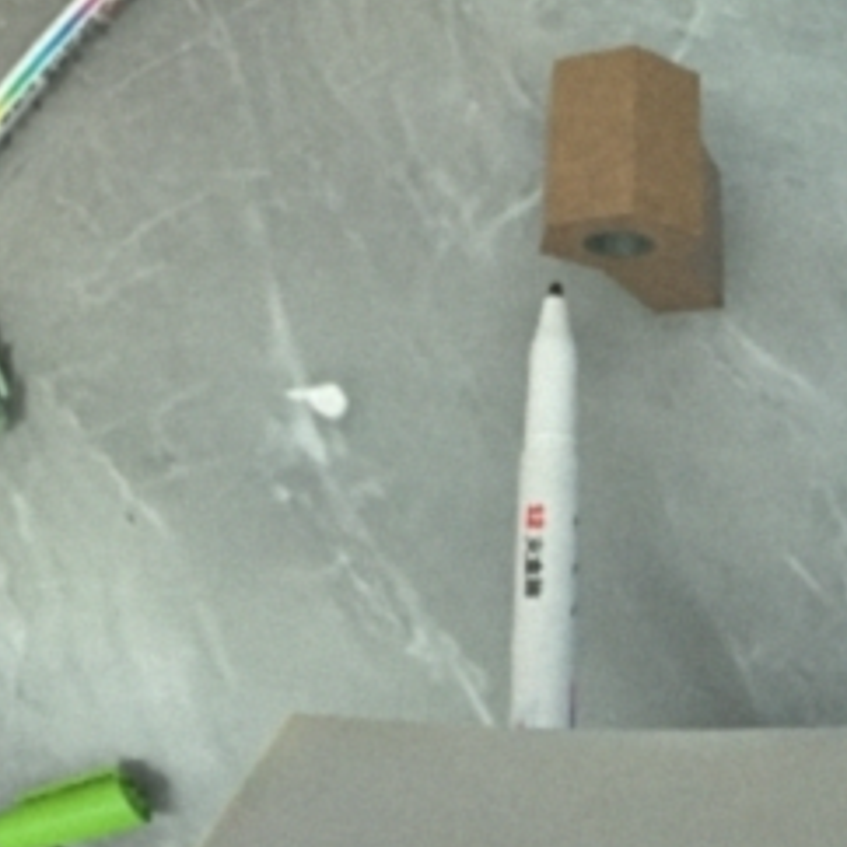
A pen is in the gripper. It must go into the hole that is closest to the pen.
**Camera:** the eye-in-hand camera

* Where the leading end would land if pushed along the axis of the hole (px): (557, 249)
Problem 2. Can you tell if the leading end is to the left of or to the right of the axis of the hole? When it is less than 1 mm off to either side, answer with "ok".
Left
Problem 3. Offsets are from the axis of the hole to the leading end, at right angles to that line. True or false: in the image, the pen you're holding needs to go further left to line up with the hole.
False
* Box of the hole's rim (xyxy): [587, 233, 649, 255]
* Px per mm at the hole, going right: 5.6
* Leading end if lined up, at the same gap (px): (617, 277)
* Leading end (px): (556, 282)
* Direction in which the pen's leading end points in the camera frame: [0.02, -0.92, 0.38]
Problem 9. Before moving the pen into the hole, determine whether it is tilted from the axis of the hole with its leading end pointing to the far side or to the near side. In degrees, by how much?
11° to the far side
